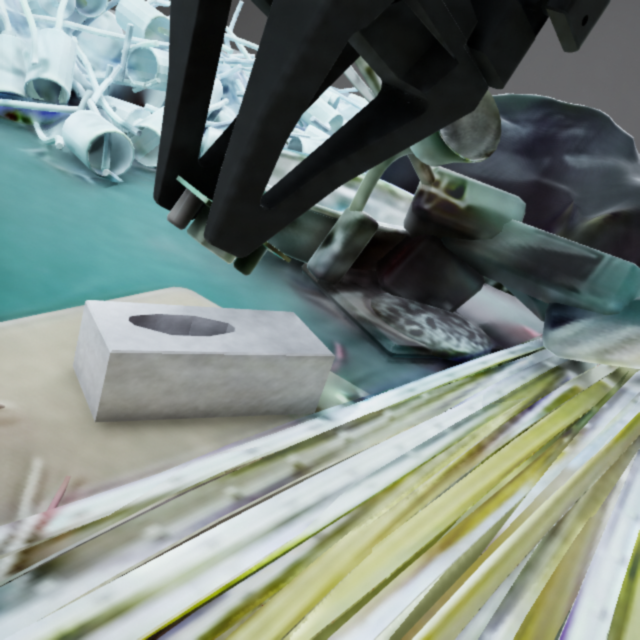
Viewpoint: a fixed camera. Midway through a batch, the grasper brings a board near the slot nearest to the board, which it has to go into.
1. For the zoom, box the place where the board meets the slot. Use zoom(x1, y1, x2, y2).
zoom(50, 140, 290, 380)
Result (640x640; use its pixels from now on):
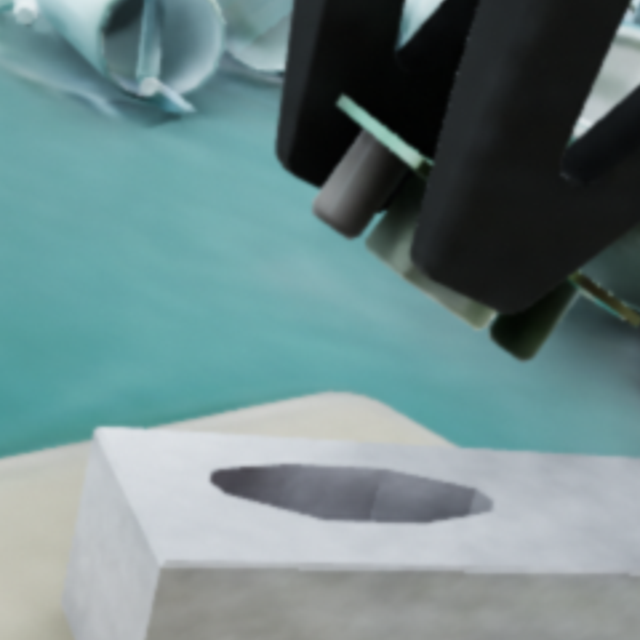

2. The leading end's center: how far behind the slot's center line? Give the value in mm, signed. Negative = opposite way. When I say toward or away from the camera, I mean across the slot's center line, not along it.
5.6

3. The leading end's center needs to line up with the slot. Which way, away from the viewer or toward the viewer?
toward

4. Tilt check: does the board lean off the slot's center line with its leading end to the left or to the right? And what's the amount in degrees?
18.6° left

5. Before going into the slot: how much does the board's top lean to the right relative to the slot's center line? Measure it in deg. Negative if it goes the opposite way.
18.6

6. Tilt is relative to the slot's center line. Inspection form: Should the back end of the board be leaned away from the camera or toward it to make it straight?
The back end should be leaned 20.2° toward the camera.

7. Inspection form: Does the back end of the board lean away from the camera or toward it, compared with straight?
The back end leans 20.2° away from the camera.
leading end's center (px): (422, 295)
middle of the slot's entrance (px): (358, 493)
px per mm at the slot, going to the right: 9.7

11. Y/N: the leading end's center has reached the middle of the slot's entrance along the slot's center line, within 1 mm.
no
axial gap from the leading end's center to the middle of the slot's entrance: 21.1 mm
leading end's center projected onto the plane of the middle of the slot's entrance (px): (374, 474)
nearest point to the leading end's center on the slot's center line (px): (406, 310)
